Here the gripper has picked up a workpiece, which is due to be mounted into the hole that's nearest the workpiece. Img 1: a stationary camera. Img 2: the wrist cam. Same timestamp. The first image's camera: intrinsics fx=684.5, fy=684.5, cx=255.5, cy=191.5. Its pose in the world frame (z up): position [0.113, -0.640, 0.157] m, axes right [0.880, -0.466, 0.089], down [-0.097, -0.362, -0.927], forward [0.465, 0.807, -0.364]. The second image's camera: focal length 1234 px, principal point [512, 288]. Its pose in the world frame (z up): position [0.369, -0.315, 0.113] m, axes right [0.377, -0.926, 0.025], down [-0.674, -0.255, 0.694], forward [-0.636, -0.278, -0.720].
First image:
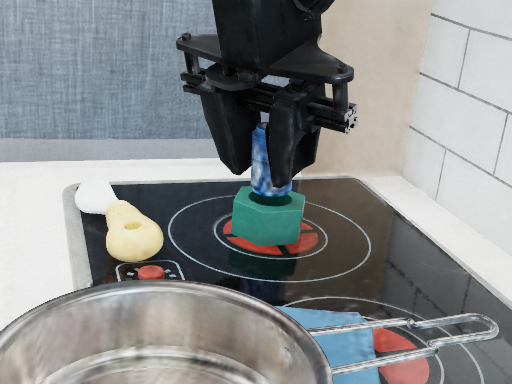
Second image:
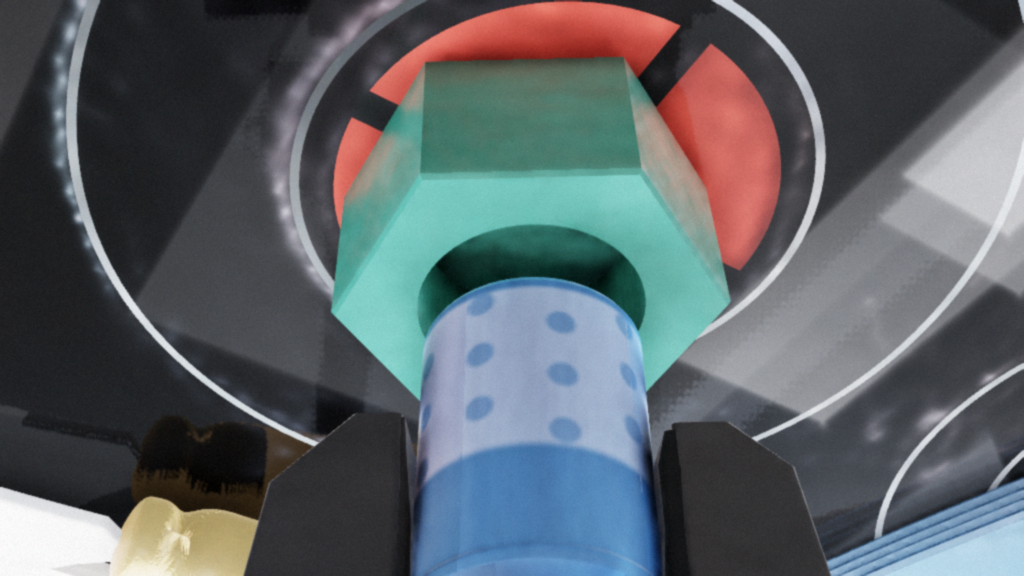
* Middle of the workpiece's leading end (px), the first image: [270, 189]
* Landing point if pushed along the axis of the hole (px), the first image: [269, 197]
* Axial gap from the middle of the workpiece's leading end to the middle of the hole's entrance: 5.0 mm
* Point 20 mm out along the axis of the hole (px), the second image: [539, 466]
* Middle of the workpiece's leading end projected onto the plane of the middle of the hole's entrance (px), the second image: [530, 311]
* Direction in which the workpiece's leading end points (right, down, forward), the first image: [-0.04, 0.92, 0.39]
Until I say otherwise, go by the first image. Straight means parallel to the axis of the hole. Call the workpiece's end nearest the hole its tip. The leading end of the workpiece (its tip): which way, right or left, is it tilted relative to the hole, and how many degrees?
Right, 3°
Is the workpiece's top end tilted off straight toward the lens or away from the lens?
Toward the lens, 2 degrees.
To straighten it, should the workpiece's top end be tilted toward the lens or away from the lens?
Away from the lens, 2 degrees.
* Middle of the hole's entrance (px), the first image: [270, 197]
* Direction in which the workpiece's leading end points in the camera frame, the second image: [0.00, -0.73, 0.68]
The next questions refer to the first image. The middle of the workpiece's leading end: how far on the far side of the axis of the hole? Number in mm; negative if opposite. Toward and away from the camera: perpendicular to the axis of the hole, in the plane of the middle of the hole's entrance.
0.0
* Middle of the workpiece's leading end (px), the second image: [532, 347]
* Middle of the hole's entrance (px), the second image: [531, 310]
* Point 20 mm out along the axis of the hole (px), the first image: [274, 162]
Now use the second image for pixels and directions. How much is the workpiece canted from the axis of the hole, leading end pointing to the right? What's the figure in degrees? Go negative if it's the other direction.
1
